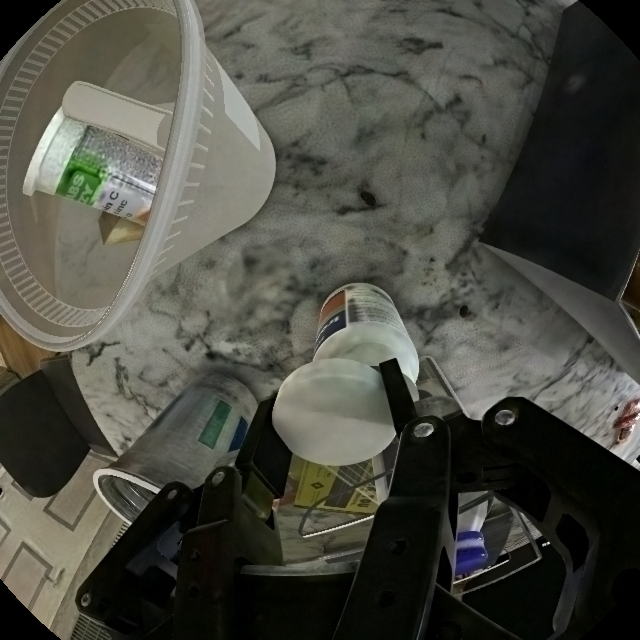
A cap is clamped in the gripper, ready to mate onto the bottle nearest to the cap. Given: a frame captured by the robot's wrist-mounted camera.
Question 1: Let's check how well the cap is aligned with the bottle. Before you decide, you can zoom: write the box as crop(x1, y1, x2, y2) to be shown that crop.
crop(230, 250, 490, 510)
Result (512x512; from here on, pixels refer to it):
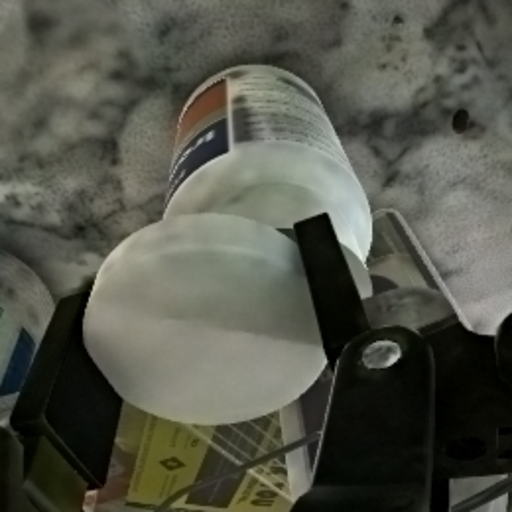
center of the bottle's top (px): (276,311)
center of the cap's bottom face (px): (208,312)
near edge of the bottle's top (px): (275,228)
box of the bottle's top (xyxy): [179, 229, 372, 375]
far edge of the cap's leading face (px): (216,389)
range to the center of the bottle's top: 11.7 cm
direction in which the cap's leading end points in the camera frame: [0.07, -0.38, 0.92]
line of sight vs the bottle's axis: 42°
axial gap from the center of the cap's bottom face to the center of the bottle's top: 3.0 mm
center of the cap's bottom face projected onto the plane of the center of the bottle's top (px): (208,303)
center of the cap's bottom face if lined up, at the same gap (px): (278,320)
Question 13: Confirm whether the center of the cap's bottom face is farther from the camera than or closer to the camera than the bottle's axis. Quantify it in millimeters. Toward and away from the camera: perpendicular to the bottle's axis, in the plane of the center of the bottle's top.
closer, 3.3 mm
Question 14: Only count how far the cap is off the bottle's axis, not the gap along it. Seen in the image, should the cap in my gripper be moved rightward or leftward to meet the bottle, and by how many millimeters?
Rightward, 13.8 mm
